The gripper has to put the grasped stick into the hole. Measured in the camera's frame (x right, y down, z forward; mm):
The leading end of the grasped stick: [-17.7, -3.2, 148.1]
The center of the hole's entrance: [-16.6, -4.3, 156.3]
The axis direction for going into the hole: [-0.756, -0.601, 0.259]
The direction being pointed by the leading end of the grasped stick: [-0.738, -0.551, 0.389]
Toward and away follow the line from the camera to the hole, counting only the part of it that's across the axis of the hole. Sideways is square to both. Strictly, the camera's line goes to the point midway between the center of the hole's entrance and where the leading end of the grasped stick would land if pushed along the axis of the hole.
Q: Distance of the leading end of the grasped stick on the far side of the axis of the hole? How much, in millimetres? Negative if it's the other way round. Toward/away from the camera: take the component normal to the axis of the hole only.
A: -8
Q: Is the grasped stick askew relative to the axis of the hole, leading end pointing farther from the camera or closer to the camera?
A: Farther
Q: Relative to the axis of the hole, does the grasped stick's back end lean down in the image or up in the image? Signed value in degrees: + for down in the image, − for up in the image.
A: -1
